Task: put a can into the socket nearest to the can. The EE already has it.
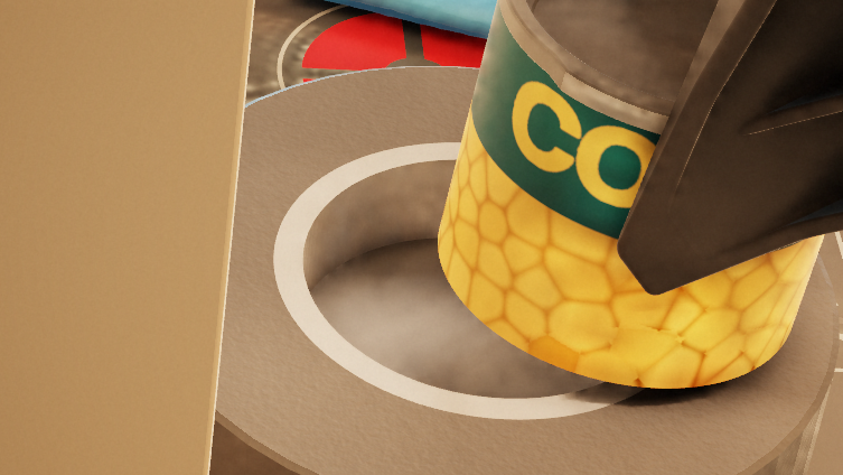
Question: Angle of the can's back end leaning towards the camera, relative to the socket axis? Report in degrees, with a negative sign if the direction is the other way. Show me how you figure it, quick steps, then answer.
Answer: Bottom at (616, 271)
50 mm back along its center line: (682, 36)
If it were straight, that would be at (663, 41)
The difference has a component of 9.3 px further from the camera
At about 3.36 px/mm, that's 9.3 / 3.36 = 2.8 mm
Its back end leans asin(2.8 / 50) = 3° that way, so its bottom points nearer to the camera
Answer: -3

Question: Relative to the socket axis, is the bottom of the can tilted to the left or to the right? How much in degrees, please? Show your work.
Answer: Bottom at (616, 271)
50 mm back along its center line: (682, 36)
If it were straight, that would be at (663, 41)
The difference has a component of 18.5 px to the right
At about 6.0 px/mm, that's 18.5 / 6.0 = 3.1 mm
Its back end leans asin(3.1 / 50) = 4° that way, so its bottom points to the left
Answer: 4 deg left

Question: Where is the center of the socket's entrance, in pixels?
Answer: (487, 273)

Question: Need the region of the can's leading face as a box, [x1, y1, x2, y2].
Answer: [437, 163, 793, 390]

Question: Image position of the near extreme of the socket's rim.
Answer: (461, 393)

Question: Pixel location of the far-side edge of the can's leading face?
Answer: (631, 172)

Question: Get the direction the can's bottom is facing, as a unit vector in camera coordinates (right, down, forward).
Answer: [-0.18, 0.79, 0.58]

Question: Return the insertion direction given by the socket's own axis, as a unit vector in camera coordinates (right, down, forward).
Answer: [-0.11, 0.77, 0.63]

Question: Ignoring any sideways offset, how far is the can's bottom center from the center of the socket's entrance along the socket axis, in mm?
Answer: 4.3 mm

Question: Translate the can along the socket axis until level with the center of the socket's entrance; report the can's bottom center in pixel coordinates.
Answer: (612, 290)

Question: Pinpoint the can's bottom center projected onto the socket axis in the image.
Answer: (490, 254)
